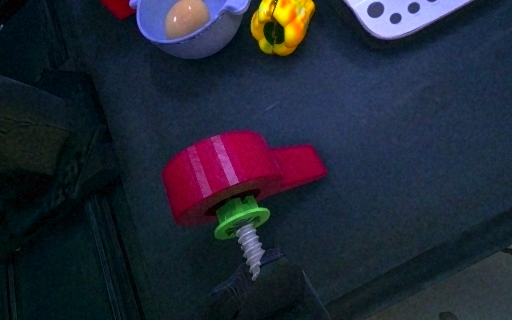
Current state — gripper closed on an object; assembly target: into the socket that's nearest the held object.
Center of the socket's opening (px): (233, 203)
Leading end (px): (236, 206)
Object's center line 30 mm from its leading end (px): (254, 255)
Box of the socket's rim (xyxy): [204, 189, 261, 216]
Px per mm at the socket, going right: 1.6
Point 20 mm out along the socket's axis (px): (246, 234)
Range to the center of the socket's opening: 14.0 cm
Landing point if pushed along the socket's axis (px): (234, 202)
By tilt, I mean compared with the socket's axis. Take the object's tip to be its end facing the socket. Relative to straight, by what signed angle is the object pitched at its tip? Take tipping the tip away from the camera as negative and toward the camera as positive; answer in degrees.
-10.2°
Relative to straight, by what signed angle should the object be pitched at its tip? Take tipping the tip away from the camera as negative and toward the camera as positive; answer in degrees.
+10.2°
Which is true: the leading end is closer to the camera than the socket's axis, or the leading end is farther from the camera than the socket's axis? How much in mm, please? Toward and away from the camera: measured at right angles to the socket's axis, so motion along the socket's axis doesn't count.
Can't tell exactly from this view: somewhere between 10.0 mm closer and 2.0 mm farther. A closer look or another angle would help.
